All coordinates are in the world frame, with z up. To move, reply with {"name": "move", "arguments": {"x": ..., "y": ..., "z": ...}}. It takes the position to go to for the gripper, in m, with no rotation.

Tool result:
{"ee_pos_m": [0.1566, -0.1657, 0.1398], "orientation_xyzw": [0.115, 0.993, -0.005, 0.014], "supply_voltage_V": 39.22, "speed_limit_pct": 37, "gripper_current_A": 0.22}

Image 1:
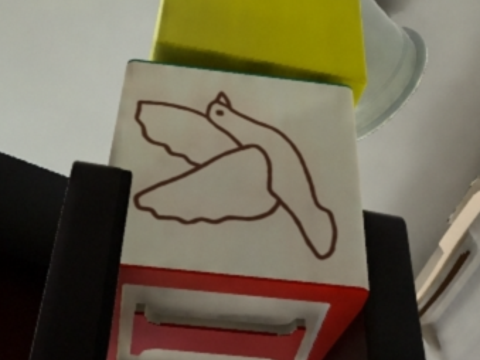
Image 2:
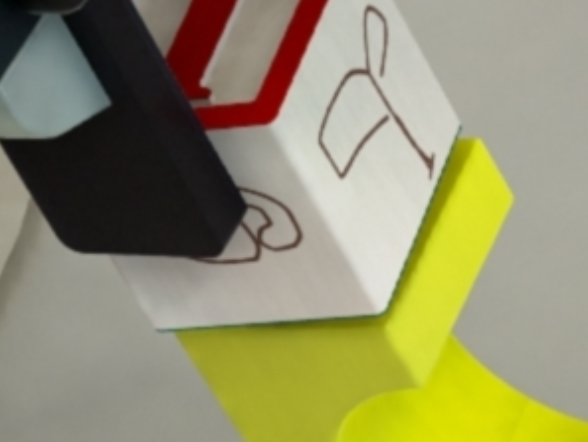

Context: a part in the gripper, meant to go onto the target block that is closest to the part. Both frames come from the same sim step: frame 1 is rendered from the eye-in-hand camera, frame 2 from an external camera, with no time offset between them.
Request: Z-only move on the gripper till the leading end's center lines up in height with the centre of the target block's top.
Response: {"name": "move", "arguments": {"x": 0.1566, "y": -0.1657, "z": 0.1373}}
